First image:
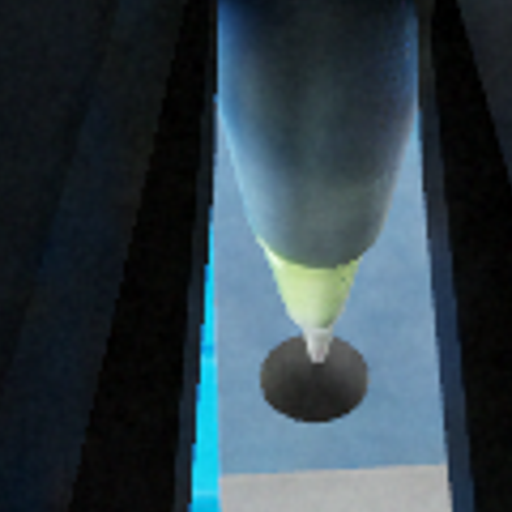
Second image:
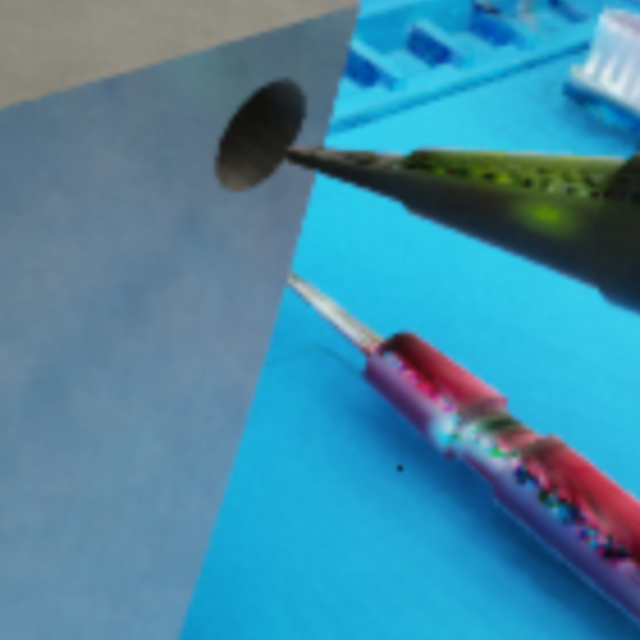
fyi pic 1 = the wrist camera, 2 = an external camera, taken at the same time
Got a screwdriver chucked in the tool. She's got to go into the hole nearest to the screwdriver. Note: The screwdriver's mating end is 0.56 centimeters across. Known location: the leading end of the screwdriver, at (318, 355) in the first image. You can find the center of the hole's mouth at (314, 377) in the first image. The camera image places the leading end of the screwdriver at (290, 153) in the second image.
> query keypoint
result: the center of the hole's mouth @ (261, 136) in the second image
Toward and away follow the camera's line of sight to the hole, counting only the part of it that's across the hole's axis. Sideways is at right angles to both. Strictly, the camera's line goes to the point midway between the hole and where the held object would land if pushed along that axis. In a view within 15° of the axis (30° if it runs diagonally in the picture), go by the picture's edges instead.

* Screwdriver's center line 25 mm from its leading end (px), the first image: (316, 218)
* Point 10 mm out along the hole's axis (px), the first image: (313, 290)
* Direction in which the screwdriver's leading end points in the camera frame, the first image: [0.03, 0.58, 0.81]
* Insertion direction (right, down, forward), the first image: [0.02, 0.82, 0.57]
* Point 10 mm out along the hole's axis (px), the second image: (363, 208)
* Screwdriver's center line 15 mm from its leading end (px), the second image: (464, 193)
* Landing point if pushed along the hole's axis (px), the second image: (259, 131)
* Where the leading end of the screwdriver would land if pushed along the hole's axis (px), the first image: (318, 381)
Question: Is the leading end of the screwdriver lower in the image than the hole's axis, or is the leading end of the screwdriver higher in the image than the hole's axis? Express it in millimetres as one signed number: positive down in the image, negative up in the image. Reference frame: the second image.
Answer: -0.2
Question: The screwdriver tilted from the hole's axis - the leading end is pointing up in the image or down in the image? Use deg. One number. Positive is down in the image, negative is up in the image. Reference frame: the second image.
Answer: +17
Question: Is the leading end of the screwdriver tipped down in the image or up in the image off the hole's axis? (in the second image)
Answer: Down
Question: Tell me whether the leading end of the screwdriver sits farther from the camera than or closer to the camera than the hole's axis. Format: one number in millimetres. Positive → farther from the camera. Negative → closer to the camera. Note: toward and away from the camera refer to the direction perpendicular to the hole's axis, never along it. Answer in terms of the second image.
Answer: -0.5
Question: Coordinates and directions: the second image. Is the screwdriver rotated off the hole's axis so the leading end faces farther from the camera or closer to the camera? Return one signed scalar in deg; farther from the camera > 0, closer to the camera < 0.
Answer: +11
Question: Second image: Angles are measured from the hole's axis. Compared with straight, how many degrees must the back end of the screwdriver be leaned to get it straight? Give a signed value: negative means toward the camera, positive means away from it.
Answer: +11°
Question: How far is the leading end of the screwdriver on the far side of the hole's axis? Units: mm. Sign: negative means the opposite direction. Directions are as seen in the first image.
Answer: -0.4
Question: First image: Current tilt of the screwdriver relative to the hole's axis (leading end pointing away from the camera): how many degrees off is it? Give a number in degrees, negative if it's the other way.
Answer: +20
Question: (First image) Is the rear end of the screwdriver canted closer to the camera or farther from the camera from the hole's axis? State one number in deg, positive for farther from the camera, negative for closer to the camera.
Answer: -20
